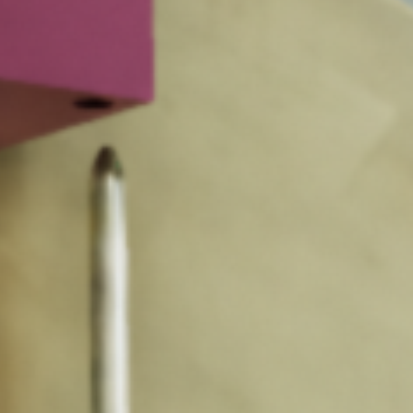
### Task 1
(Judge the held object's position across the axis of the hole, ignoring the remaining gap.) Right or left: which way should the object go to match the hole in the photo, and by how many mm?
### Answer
Left, 2.1 mm
